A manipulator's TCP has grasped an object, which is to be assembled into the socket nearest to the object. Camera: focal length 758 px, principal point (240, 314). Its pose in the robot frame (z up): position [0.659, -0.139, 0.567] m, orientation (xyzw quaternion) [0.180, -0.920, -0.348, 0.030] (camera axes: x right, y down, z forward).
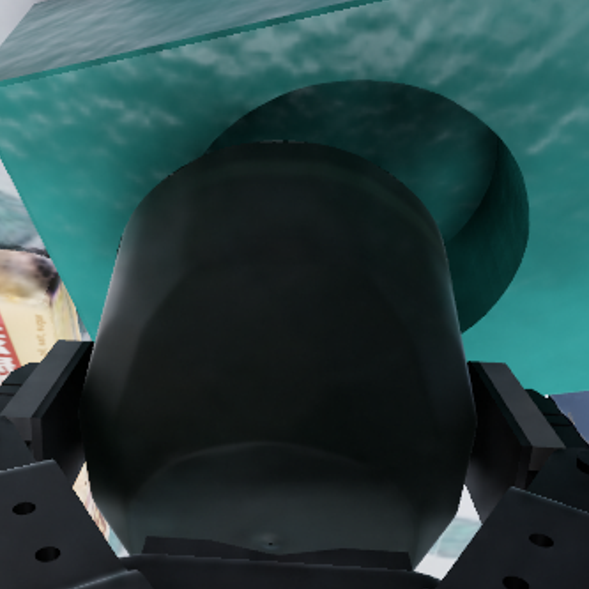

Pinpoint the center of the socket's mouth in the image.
(349, 245)

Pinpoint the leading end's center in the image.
(279, 294)

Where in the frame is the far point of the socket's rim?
(345, 369)

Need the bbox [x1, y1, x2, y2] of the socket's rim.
[177, 80, 529, 368]

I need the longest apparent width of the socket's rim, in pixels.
353

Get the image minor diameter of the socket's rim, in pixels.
286

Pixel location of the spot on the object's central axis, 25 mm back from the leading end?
(277, 366)

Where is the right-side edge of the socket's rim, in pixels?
(527, 242)

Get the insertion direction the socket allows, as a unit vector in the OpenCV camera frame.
[0.07, -0.65, 0.76]

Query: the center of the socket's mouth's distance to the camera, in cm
18.1 cm

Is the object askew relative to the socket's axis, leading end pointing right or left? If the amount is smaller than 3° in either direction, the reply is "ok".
ok

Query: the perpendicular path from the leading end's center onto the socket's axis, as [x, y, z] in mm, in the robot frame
[-12.3, -12.0, 0.0]

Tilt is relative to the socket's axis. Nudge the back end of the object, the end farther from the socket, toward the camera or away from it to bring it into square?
Away from it

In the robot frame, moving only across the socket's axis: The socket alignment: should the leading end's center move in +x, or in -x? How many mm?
12.3 mm -x

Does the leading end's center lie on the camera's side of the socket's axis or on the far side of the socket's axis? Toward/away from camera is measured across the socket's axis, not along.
far side

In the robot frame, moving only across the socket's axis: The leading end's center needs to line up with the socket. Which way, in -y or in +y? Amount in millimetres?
12.0 mm -y

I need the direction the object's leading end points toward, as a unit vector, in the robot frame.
[-0.01, 0.05, -1.00]

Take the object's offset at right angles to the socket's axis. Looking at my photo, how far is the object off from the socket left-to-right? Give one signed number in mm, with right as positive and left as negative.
-16.2 mm
